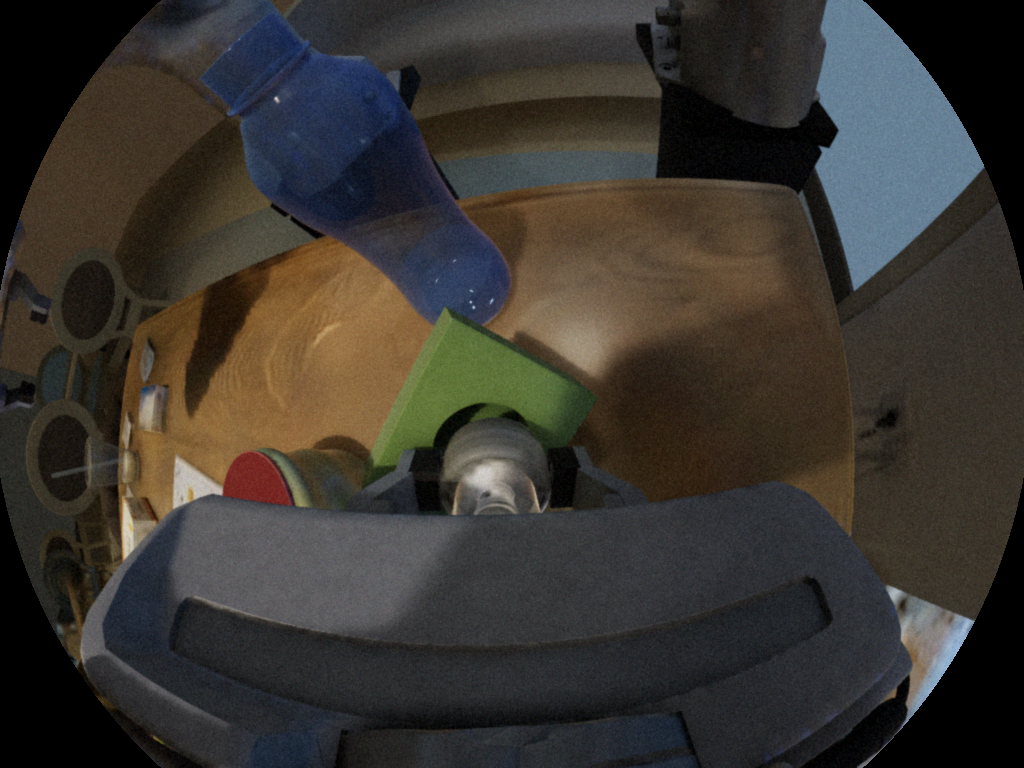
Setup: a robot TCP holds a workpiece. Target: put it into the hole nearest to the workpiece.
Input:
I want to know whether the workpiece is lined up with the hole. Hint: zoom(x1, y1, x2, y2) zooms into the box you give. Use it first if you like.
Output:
zoom(380, 350, 610, 580)
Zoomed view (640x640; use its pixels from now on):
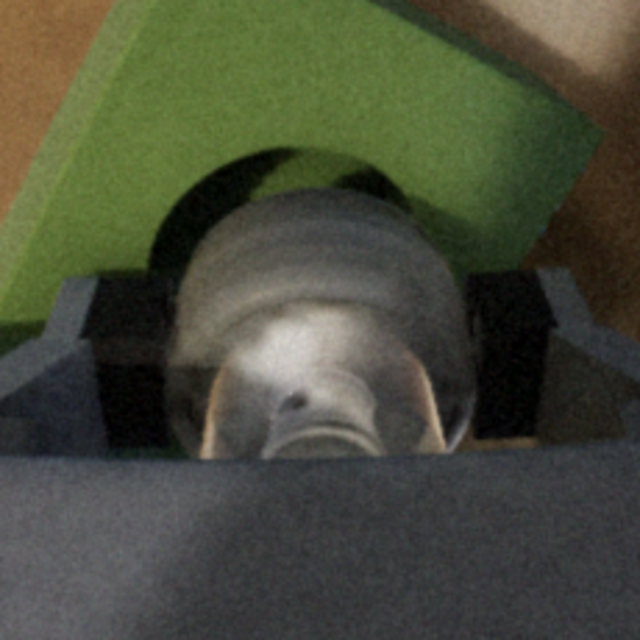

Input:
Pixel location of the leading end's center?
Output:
[317, 308]

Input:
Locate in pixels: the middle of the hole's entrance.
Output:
[288, 277]

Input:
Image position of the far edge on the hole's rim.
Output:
[329, 380]

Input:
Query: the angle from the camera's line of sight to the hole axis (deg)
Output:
33

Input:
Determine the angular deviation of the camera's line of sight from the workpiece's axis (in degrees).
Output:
33

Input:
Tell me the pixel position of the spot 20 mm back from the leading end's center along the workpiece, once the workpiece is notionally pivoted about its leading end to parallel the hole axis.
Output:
[351, 390]

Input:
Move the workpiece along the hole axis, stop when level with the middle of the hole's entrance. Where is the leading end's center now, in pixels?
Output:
[309, 288]

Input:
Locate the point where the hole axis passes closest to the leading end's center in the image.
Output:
[295, 297]

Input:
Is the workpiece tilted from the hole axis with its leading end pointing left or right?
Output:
right

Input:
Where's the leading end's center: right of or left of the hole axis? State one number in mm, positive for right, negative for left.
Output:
2

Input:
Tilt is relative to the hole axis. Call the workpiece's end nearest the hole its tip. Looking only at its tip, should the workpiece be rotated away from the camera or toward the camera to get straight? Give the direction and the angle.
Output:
Toward the camera, 4°

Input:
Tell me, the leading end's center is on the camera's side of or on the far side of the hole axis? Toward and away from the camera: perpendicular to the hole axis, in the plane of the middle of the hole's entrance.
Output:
far side

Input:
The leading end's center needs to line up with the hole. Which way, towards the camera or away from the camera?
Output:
towards
